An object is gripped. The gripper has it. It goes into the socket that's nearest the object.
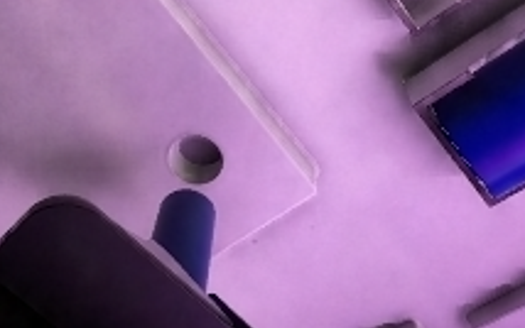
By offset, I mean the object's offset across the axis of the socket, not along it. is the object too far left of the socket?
no

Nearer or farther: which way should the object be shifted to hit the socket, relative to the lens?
Nearer

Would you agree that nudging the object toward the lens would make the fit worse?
No

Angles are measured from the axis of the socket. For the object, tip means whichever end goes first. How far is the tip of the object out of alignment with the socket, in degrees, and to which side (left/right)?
3 degrees, left

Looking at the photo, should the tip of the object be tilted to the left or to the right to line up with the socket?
To the right.

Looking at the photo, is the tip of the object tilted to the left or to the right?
To the left.
